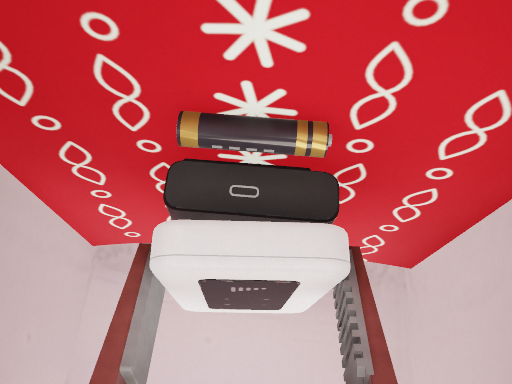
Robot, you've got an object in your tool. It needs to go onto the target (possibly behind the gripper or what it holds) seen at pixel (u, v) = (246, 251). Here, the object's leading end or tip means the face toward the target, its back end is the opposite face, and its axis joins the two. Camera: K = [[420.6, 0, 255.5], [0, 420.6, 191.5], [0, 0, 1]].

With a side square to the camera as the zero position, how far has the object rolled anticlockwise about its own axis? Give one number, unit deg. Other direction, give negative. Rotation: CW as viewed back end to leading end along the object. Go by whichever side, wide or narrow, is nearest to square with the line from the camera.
-1
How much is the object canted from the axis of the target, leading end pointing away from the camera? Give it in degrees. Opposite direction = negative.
-1
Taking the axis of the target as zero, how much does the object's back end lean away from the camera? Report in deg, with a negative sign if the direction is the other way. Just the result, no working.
1
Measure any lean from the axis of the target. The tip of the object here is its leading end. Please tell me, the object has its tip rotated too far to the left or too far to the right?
Too far to the left.
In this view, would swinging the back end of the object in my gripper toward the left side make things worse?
No
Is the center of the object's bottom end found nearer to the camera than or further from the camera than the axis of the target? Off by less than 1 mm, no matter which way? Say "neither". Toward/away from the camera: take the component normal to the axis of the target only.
nearer
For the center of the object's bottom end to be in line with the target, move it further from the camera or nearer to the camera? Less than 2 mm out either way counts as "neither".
further
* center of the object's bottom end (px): (247, 260)
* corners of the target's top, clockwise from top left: (165, 207), (332, 223), (299, 279), (191, 269)
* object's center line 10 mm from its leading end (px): (247, 286)
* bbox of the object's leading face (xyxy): [148, 216, 354, 284]
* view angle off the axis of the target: 74°
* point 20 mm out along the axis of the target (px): (241, 302)
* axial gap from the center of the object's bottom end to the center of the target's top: 5 mm
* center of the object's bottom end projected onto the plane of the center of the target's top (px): (248, 248)
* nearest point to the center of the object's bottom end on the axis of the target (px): (245, 262)
